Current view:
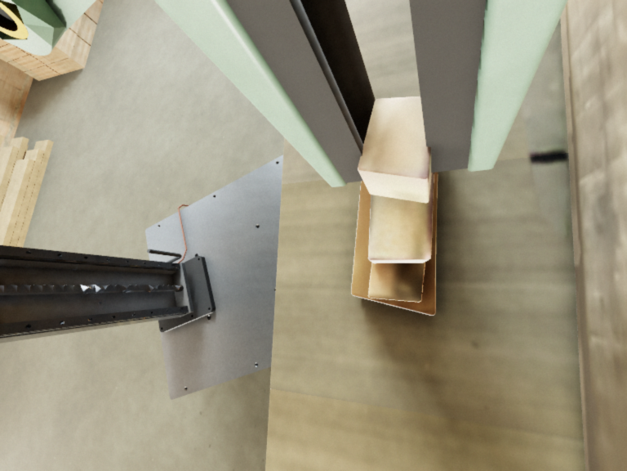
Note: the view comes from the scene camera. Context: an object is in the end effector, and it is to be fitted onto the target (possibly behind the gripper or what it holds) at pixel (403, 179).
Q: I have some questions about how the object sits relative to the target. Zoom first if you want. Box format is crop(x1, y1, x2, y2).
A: crop(190, 10, 460, 280)
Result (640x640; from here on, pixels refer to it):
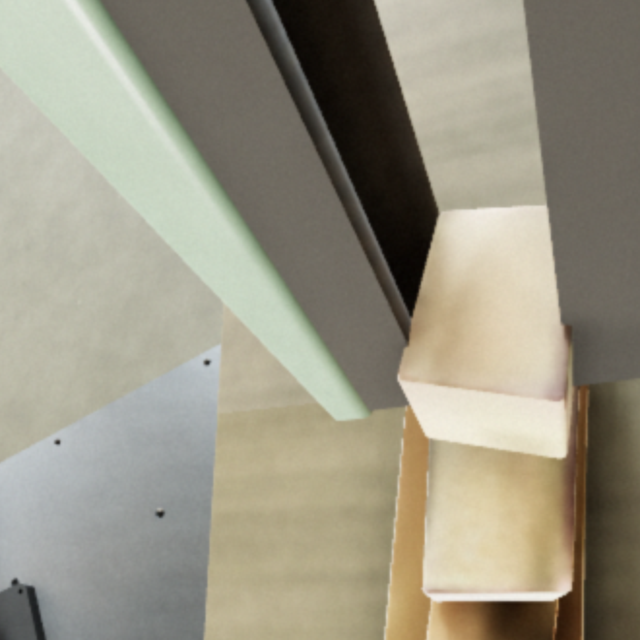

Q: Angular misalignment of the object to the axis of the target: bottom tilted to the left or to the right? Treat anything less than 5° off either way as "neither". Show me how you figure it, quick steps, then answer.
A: Bottom at (508, 369)
10 mm back along its center line: (493, 310)
If it were straight, that would be at (512, 320)
The difference has a component of 20.5 px to the left
At about 11.44 px/mm, that's 20.5 / 11.44 = 1.8 mm
Its rear end leans asin(1.8 / 10) = 10° that way, so its bottom points to the right
Final answer: right

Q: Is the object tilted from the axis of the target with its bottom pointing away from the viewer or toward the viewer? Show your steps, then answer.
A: Bottom at (508, 369)
10 mm back along its center line: (493, 310)
If it were straight, that would be at (512, 320)
The difference has a component of 12.2 px away from the viewer
At about 9.96 px/mm, that's 12.2 / 9.96 = 1.2 mm
Its rear end leans asin(1.2 / 10) = 7° that way, so its bottom points toward the viewer
Final answer: toward

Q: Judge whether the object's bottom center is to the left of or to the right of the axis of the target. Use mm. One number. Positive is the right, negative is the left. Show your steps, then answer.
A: Bottom at (508, 369), target at (507, 402)
Gap along the axis ≈ 8.7 mm
Pushed straight on, it lands at (506, 401)
Its miss has a component of 0.7 px to the left
Scale that way ≈ 8.74 px/mm
Offset = 0.7 / 8.74 = 0.1 mm
Final answer: -0.1

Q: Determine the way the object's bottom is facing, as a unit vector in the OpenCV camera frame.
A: [0.46, 0.32, 0.83]
